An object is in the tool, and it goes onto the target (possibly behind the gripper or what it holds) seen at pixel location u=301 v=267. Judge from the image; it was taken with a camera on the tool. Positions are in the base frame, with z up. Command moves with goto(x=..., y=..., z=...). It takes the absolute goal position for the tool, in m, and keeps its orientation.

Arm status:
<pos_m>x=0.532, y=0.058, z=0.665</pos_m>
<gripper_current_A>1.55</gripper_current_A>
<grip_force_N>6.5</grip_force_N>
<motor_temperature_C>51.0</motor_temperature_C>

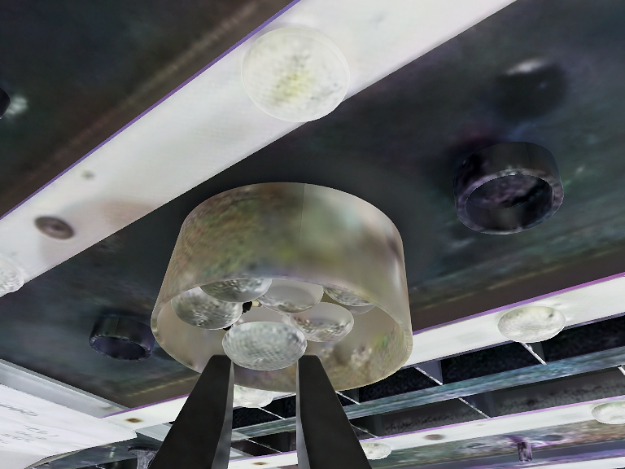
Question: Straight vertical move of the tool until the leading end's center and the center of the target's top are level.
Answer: goto(x=0.532, y=0.058, z=0.651)
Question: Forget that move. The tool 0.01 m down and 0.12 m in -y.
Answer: goto(x=0.532, y=-0.062, z=0.655)
